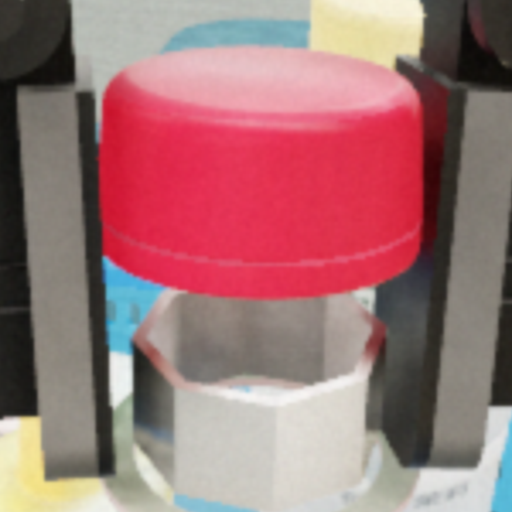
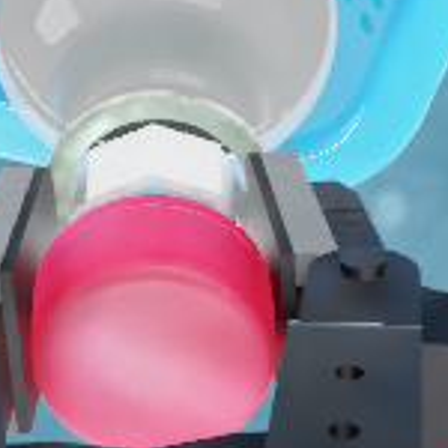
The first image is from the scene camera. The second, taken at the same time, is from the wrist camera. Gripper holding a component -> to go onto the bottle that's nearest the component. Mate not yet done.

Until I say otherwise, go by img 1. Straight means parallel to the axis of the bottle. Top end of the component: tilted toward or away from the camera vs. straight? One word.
away
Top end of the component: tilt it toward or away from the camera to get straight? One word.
toward
